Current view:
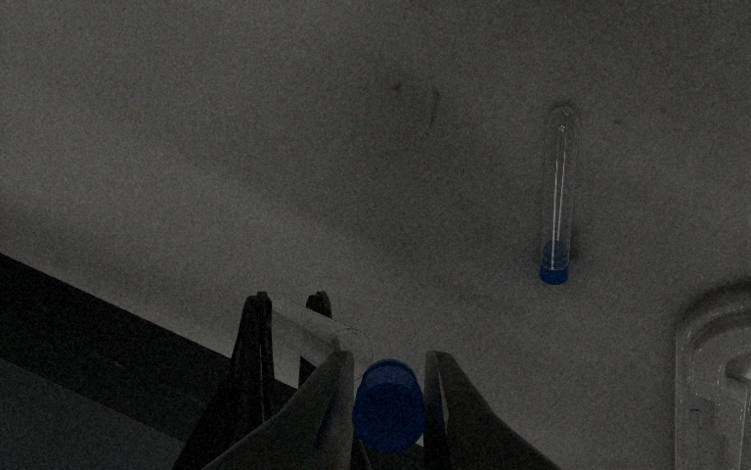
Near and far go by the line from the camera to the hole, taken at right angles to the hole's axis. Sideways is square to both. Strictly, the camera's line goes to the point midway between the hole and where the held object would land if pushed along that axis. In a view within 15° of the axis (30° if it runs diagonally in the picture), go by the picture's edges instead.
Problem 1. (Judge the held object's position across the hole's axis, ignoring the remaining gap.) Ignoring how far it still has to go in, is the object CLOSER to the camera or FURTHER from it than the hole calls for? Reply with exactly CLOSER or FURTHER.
FURTHER

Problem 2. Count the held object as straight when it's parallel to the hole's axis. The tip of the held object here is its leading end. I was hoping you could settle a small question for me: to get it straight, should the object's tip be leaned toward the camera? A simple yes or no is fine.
Yes

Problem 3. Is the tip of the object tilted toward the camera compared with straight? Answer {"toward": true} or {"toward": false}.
{"toward": false}

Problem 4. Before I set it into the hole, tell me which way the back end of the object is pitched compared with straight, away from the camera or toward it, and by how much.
Toward the camera by 14°

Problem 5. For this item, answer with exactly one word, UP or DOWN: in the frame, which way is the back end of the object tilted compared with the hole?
DOWN

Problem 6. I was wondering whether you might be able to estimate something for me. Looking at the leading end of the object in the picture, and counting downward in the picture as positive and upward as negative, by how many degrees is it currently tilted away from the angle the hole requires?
-18°

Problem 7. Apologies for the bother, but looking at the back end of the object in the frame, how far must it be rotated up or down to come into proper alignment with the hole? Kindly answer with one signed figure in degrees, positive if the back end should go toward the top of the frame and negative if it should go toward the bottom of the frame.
+18°
